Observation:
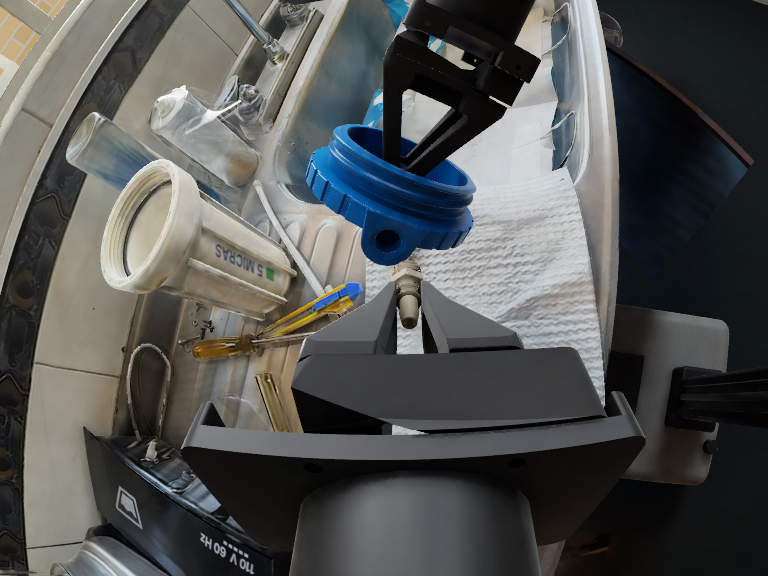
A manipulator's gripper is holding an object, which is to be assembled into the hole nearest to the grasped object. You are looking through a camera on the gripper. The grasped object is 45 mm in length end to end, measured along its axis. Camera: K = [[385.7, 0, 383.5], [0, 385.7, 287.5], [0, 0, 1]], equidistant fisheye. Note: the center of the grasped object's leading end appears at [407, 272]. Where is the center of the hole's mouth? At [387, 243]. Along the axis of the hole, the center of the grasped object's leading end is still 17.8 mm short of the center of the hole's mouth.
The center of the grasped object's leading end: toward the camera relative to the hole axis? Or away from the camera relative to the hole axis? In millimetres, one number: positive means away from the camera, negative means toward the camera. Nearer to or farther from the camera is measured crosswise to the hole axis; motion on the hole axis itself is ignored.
6.6

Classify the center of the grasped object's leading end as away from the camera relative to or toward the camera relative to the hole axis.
away

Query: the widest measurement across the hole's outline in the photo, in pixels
34

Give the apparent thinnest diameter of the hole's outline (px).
29

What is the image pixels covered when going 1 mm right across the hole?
1.9

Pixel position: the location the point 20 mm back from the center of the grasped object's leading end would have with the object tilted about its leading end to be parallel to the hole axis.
[409, 297]

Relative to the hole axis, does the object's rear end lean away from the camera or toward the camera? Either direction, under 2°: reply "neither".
toward

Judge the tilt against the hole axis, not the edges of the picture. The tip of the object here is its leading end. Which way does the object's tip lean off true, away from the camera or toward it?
Away

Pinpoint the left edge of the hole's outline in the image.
[371, 244]

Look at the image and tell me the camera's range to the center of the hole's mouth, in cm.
19.8 cm

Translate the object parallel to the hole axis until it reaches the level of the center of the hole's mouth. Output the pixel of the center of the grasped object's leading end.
[405, 253]

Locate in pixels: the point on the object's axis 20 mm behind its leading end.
[408, 292]

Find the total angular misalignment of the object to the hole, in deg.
7.6
